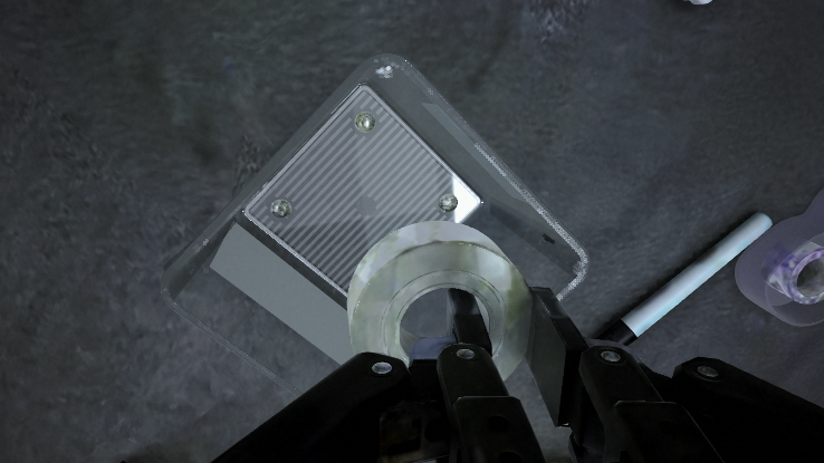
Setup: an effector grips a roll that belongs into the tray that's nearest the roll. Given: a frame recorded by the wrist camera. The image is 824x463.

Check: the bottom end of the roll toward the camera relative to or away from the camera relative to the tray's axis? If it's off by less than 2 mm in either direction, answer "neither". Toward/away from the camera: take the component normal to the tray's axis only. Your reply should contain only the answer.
Away
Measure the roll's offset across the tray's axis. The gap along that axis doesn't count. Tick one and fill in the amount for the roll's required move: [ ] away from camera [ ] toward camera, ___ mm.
Toward camera, 12.1 mm
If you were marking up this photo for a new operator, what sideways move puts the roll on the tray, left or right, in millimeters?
Left, 11.2 mm
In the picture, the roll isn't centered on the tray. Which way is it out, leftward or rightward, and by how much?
Rightward, 11.2 mm
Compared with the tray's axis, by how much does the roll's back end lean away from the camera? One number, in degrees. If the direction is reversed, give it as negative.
-1
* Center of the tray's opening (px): (386, 277)
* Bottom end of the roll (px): (432, 300)
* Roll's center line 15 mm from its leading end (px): (442, 322)
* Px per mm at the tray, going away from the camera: 2.9
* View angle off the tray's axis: 26 degrees
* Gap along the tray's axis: 2.0 mm
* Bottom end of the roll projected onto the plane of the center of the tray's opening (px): (431, 297)
